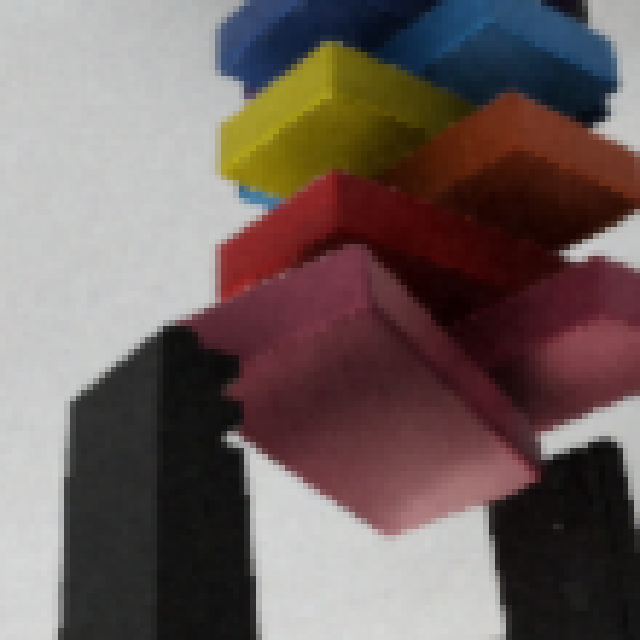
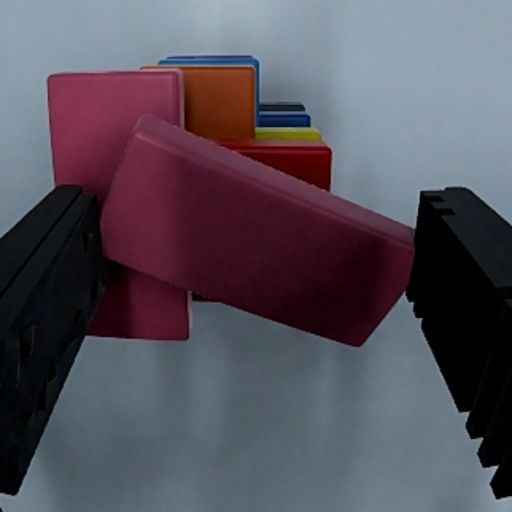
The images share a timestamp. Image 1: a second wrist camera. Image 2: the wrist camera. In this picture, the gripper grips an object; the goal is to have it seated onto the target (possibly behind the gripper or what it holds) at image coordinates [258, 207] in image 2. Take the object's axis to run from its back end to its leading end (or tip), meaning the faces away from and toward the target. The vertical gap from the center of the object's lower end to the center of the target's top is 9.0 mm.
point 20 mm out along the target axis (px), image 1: (373, 492)
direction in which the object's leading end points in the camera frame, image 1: [-0.18, -0.86, 0.47]
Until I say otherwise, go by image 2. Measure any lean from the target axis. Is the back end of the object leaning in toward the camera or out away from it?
away
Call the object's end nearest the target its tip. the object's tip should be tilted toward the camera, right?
no
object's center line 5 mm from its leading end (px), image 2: (261, 250)
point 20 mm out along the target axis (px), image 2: (261, 261)
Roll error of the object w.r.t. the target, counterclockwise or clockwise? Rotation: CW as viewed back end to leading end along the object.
clockwise
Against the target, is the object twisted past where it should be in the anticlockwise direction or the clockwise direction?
clockwise
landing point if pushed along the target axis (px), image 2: (260, 209)
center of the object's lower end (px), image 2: (261, 230)
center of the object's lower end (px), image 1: (368, 381)
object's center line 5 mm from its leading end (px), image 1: (377, 426)
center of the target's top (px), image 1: (364, 297)
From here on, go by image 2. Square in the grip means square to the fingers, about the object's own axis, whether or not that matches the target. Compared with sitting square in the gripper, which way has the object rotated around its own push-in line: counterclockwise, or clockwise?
It has rotated clockwise, by 24.9 degrees.
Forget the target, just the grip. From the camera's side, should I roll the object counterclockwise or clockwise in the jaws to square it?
counterclockwise
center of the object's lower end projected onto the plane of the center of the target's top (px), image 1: (364, 295)
